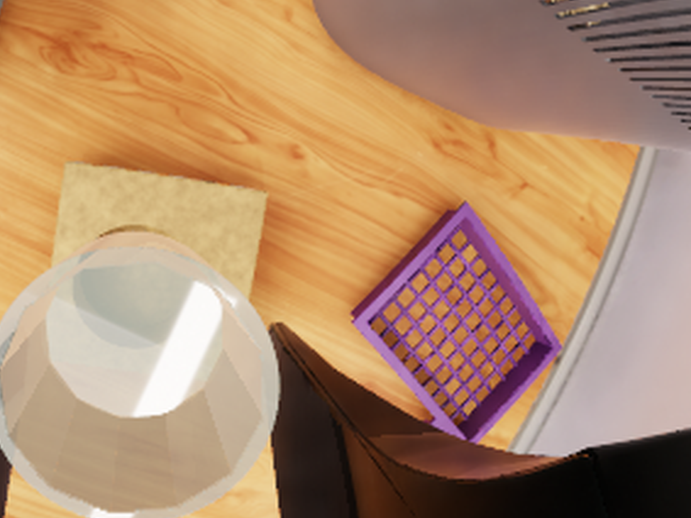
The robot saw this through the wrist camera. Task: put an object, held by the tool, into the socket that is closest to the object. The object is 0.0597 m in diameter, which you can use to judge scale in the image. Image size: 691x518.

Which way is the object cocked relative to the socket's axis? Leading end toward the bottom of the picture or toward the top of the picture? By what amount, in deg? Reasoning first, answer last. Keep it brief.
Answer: Leading end at (134, 327)
50 mm back along its center line: (132, 374)
If it were straight, that would be at (135, 389)
The difference has a component of 15.6 px toward the top of the picture
At about 4.08 px/mm, that's 15.6 / 4.08 = 3.8 mm
Its back end leans asin(3.8 / 50) = 4° that way, so its leading end points toward the bottom of the picture
Answer: Down, 4°

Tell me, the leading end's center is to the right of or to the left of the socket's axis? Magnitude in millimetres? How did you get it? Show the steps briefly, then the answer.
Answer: Leading end at (134, 327), socket at (135, 288)
Gap along the axis ≈ 107.9 mm
Pushed straight in, it lands at (134, 265)
Its miss has a component of 0.9 px left
Scale that way ≈ 2.01 px/mm
Offset = 0.9 / 2.01 = 0.4 mm
Answer: Left, 0.4 mm

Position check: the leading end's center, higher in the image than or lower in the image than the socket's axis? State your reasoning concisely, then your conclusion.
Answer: Leading end at (134, 327), socket at (135, 288)
Gap along the axis ≈ 107.9 mm
Pushed straight in, it lands at (134, 265)
Its miss has a component of 22.6 px toward the top of the picture
Scale that way ≈ 1.98 px/mm
Offset = 22.6 / 1.98 = 11.4 mm
Answer: Higher

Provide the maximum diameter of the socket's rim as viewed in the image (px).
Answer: 127 px

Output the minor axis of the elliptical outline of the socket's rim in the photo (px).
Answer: 123 px

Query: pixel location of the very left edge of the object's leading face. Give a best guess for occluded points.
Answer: (39, 327)

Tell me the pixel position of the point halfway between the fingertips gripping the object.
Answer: (133, 315)

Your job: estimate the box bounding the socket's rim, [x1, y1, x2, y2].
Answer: [72, 225, 198, 348]

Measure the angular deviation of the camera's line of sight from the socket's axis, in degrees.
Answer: 13°
